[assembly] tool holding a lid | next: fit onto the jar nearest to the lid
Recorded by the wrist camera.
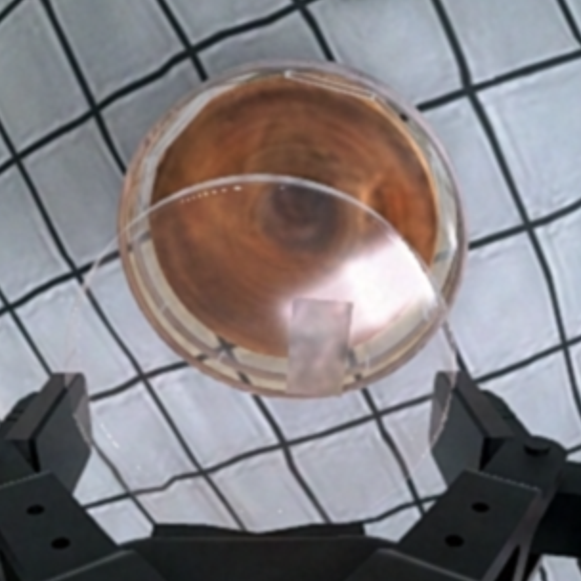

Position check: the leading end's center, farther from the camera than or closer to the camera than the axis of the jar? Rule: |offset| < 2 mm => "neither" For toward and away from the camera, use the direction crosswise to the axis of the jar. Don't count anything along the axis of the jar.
Farther
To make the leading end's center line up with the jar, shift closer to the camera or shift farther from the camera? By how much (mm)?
Closer, 24.9 mm
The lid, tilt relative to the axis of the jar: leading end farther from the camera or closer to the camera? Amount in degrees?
Farther, 6°
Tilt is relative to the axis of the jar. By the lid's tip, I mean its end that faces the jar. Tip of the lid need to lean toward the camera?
Yes
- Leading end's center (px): [260, 362]
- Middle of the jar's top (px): [287, 244]
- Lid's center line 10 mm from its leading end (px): [259, 381]
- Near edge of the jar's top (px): [349, 70]
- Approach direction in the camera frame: [0.10, -0.39, 0.91]
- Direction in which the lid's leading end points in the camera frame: [-0.05, -0.33, 0.94]
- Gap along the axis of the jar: 11.8 mm
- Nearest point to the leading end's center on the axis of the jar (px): [281, 261]
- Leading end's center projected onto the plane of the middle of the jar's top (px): [267, 340]
